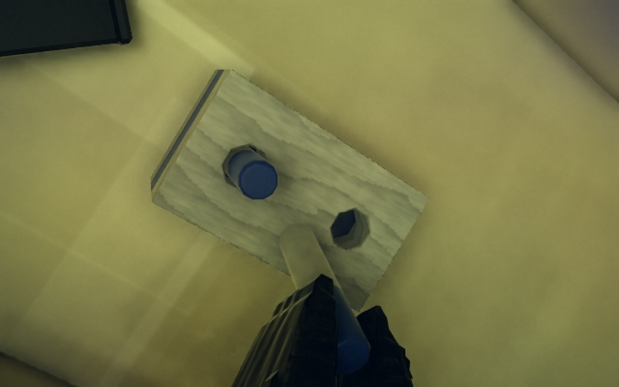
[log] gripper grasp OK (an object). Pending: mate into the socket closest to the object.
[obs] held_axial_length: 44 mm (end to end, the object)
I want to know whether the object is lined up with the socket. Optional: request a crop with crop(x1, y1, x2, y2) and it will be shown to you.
crop(160, 147, 400, 387)
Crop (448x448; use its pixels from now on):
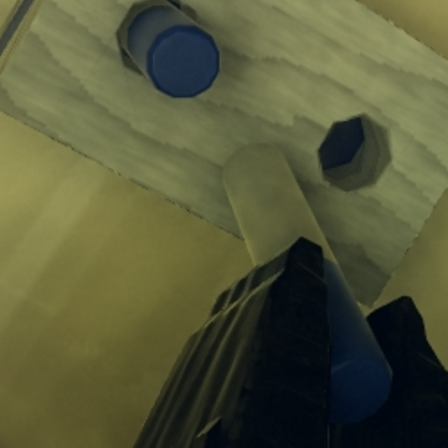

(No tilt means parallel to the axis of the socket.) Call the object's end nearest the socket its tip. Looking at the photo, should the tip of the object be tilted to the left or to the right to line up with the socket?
To the left.

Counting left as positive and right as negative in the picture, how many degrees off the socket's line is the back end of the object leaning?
2°

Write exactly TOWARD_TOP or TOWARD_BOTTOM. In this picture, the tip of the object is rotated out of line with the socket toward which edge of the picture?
TOWARD_TOP

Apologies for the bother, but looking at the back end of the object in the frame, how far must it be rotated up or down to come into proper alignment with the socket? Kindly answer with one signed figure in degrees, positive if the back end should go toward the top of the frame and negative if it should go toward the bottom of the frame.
+13°

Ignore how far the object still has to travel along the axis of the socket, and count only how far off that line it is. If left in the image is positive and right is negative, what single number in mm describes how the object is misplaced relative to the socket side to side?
+15.3 mm

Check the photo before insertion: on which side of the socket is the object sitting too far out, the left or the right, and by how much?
The left, 15.3 mm

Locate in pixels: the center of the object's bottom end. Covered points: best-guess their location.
(254, 171)

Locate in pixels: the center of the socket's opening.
(356, 154)

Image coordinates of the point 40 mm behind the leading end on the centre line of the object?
(340, 366)

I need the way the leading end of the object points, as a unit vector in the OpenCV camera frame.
[-0.23, -0.42, 0.88]

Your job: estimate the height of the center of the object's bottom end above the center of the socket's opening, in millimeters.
2.9 mm

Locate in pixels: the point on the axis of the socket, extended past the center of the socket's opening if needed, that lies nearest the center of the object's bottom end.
(363, 160)

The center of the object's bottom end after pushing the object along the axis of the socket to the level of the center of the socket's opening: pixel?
(249, 165)
